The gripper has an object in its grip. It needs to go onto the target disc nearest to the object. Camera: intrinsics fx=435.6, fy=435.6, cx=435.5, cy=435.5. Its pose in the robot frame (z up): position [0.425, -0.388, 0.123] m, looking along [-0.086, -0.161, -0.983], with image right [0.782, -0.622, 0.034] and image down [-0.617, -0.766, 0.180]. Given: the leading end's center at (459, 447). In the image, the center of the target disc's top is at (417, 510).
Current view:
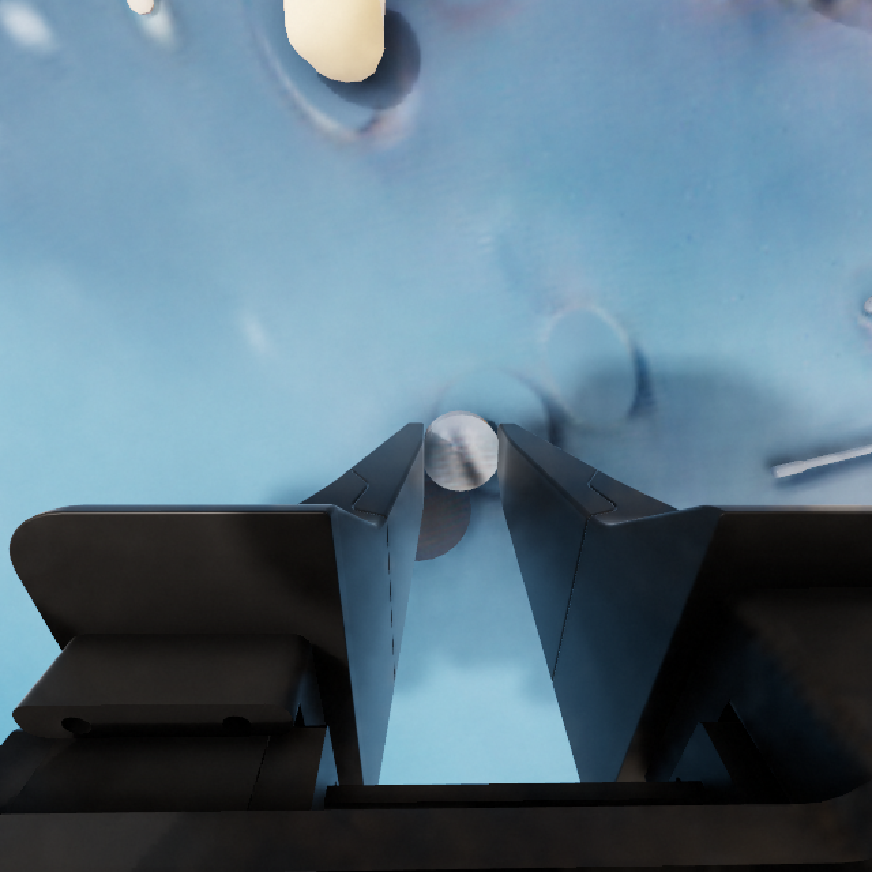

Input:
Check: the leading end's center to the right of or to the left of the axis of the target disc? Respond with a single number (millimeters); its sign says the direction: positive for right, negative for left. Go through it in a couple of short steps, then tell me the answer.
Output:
Leading end at (459, 447), target disc at (417, 510)
Gap along the axis ≈ 2.1 mm
Pushed straight on, it lands at (458, 446)
Its miss has a component of 49.4 px right
Scale that way ≈ 3.66 px/mm
Offset = 49.4 / 3.66 = 13.5 mm
Answer: 13.5

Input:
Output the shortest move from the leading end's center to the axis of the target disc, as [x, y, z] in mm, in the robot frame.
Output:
[-20.1, -7.2, 0.0]

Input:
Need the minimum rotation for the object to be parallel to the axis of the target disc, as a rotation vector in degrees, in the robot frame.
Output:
[-2, 2, 0]

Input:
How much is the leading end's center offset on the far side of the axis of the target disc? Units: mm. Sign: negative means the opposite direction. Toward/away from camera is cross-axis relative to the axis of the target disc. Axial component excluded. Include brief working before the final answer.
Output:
Leading end at (459, 447), target disc at (417, 510)
Gap along the axis ≈ 2.1 mm
Pushed straight on, it lands at (458, 446)
Its miss has a component of 58.3 px to the near side
Scale that way ≈ 3.53 px/mm
Offset = 58.3 / 3.53 = 16.5 mm
Answer: -16.5

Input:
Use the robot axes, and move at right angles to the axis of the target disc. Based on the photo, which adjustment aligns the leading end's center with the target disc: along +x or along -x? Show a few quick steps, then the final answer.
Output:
Move right ≈ -13.5 mm, along [0.86, -0.51, 0.00]
Move to the far side ≈ 16.5 mm, along [-0.51, -0.86, 0.00]
x: -13.5 × 0.86 + 16.5 × -0.51 = -20.0 mm
Answer: -x

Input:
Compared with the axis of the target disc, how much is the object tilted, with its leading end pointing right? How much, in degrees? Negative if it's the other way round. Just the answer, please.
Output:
1
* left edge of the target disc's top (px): (363, 518)
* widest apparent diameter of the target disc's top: 108 px
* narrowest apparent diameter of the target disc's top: 102 px
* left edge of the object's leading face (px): (421, 452)
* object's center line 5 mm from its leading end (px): (460, 452)
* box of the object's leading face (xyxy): [421, 410, 496, 483]
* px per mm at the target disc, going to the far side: 3.4
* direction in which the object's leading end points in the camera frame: [-0.02, -0.23, 0.97]
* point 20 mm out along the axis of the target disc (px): (416, 540)
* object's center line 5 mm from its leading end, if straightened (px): (461, 451)
